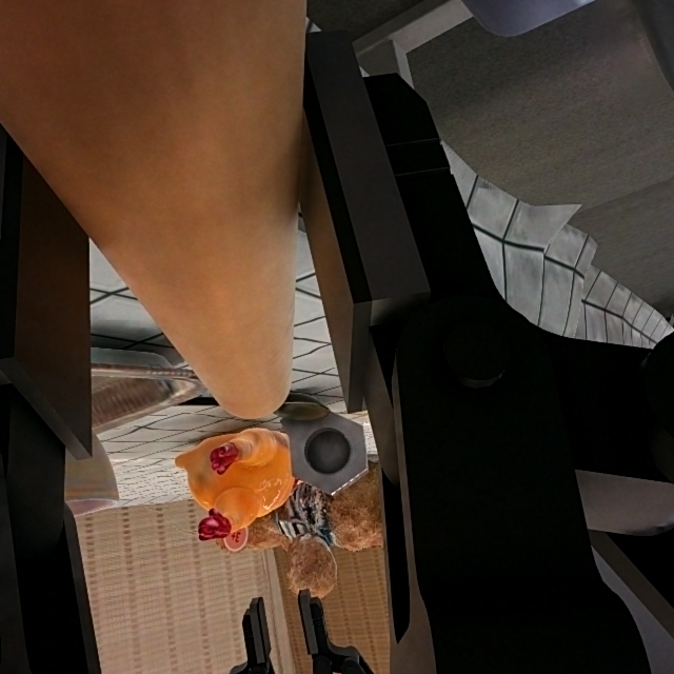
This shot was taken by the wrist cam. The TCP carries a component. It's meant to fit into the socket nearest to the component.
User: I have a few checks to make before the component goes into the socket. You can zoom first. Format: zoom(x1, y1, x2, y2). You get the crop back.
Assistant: zoom(150, 290, 430, 570)
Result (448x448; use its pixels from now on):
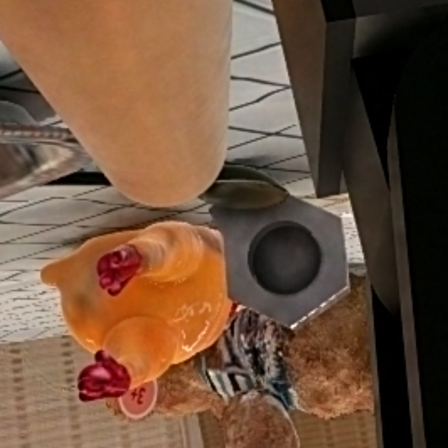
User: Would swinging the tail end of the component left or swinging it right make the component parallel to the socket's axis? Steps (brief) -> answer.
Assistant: Leading end at [163, 143]
50 mm back along its center line: [148, 98]
If it were straight, that would be at [109, 89]
The difference has a component of 38.9 px right
At about 5.84 px/mm, that's 38.9 / 5.84 = 6.7 mm
Its tail end leans asin(6.7 / 50) = 8° that way, so its leading end points left
=> Left
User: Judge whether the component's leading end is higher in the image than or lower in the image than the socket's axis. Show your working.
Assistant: Leading end at [163, 143], socket at [284, 257]
Gap along the axis ≈ 239.6 mm
Pushed straight in, it lands at [268, 250]
Its miss has a component of 7.2 px up in the image
Scale that way ≈ 2.46 px/mm
Offset = 7.2 / 2.46 = 2.9 mm
=> Higher
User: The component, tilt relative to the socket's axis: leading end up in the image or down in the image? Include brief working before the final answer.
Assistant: Leading end at [163, 143]
50 mm back along its center line: [148, 98]
If it were straight, that would be at [109, 89]
The difference has a component of 9.5 px down in the image
At about 5.76 px/mm, that's 9.5 / 5.76 = 1.6 mm
Its tail end leans asin(1.6 / 50) = 2° that way, so its leading end points up in the image
=> Up
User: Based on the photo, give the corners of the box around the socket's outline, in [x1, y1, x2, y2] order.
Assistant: [247, 220, 321, 295]
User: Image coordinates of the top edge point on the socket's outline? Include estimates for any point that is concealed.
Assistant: [284, 220]
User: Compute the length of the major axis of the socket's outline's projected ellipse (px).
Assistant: 75 px
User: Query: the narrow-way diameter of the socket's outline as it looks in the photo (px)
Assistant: 73 px
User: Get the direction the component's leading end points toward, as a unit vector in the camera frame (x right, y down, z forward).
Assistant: [-0.07, 0.21, 0.98]
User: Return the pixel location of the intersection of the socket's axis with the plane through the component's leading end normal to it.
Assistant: [193, 156]
